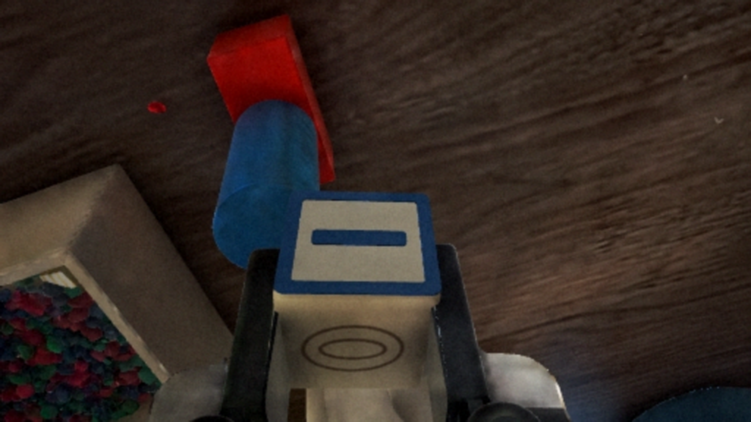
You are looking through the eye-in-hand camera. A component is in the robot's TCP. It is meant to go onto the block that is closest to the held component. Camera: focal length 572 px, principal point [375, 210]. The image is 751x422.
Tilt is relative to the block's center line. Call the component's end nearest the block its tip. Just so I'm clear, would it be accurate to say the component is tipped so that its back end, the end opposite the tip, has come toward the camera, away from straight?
No

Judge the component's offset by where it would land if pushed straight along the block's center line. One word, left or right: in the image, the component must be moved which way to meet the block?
left

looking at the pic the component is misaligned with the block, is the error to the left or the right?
to the right

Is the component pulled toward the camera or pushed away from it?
pulled

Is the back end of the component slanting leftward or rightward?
It slants leftward.

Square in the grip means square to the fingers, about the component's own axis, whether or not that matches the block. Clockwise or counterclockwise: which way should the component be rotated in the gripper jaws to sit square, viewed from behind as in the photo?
Counterclockwise

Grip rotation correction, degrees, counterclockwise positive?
+5°
